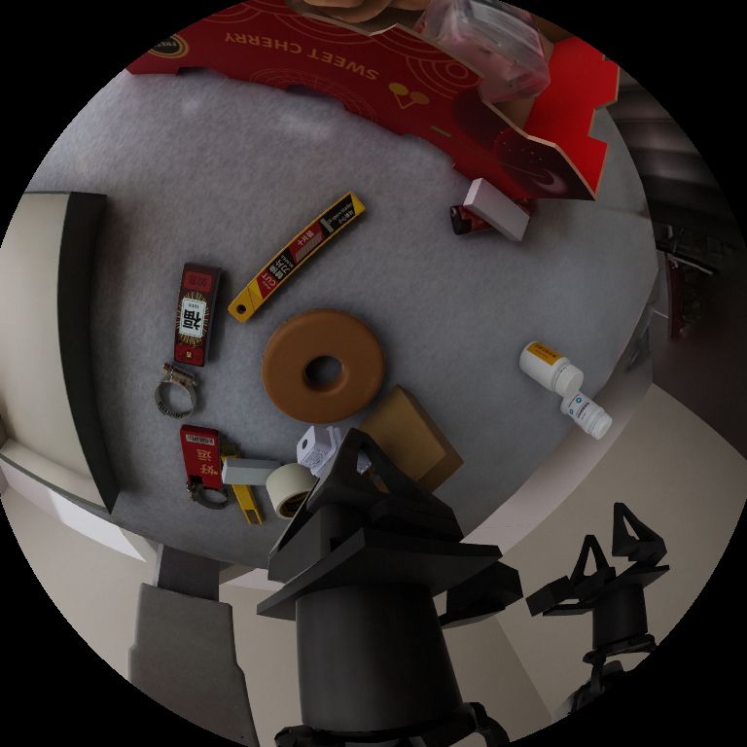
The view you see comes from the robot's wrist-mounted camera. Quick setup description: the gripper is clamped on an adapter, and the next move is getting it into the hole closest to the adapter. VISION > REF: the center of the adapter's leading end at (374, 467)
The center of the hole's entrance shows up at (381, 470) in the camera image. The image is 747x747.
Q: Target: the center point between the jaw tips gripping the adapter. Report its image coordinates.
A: (346, 451)

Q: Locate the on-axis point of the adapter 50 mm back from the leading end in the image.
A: (311, 446)

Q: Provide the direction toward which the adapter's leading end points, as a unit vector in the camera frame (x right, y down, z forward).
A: [0.75, 0.43, 0.50]

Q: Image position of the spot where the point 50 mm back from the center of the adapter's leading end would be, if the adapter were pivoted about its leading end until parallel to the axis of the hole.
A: (313, 443)

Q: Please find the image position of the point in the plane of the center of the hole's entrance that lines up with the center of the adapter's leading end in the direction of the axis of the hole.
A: (381, 470)

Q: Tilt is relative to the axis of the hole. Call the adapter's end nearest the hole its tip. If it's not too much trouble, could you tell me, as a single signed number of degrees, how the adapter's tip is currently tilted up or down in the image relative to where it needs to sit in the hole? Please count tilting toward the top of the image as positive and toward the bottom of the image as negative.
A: +3°

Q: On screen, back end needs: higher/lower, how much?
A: Higher, 3°

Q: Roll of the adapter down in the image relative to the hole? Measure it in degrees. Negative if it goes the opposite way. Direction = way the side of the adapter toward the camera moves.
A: 4

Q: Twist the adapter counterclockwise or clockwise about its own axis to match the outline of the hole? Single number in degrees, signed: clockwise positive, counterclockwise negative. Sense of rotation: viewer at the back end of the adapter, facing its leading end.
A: -4
